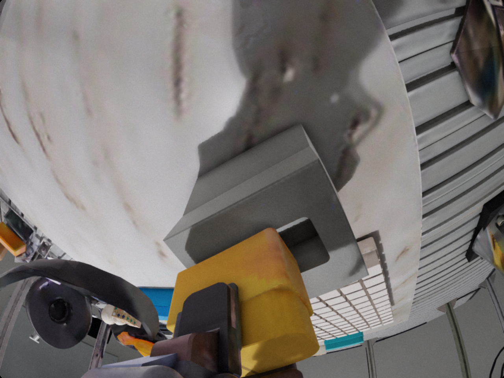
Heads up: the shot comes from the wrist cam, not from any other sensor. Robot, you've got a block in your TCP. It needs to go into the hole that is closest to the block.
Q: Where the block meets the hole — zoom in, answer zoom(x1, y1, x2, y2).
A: zoom(100, 118, 360, 378)
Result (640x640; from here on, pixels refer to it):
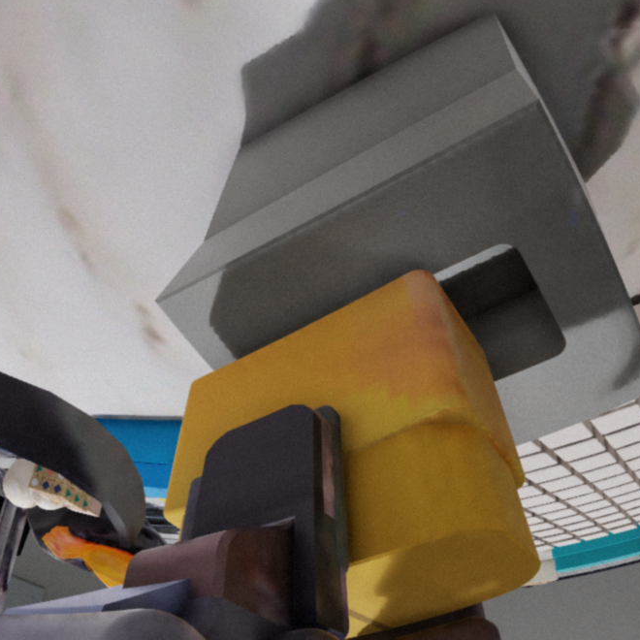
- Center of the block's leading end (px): [334, 376]
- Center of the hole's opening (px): [412, 353]
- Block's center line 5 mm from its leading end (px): [334, 392]
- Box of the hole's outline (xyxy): [261, 237, 571, 434]
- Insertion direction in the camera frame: [0.13, -0.36, 0.92]
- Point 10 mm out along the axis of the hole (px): [409, 382]
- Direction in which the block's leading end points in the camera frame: [-0.08, -0.38, 0.92]
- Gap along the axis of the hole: 7.5 mm
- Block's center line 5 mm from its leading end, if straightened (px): [330, 391]
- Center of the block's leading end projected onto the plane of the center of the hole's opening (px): [340, 356]
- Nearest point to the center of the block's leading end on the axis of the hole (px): [410, 375]

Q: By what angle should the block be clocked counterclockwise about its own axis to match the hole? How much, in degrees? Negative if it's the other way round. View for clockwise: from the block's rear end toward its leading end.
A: 1

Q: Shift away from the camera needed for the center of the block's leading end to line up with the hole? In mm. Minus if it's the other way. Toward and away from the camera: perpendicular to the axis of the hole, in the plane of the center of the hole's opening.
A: -5.0

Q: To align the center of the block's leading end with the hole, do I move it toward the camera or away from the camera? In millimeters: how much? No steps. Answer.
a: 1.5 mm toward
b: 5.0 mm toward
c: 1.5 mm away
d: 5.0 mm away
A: b

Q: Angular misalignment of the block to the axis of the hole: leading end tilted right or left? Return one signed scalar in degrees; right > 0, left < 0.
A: -12

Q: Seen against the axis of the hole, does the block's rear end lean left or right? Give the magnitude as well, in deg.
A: Right, 12°
